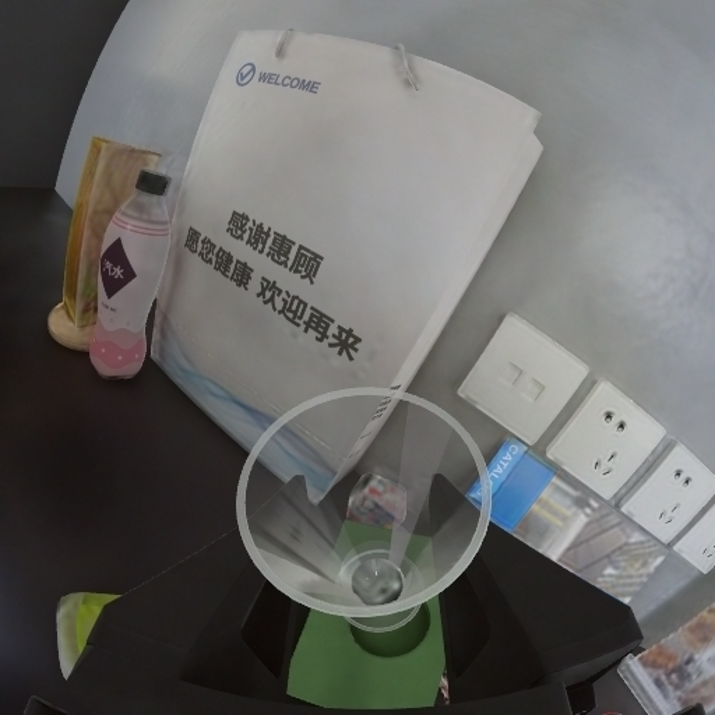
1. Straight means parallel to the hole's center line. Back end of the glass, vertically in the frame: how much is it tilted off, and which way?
4°, down
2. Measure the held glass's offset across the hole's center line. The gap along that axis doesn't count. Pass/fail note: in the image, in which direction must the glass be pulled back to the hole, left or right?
Right
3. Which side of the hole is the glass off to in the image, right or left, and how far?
Left, 4.8 mm
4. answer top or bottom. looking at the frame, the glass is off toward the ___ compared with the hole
top
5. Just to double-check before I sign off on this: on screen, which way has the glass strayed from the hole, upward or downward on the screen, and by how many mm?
Upward, 12.5 mm
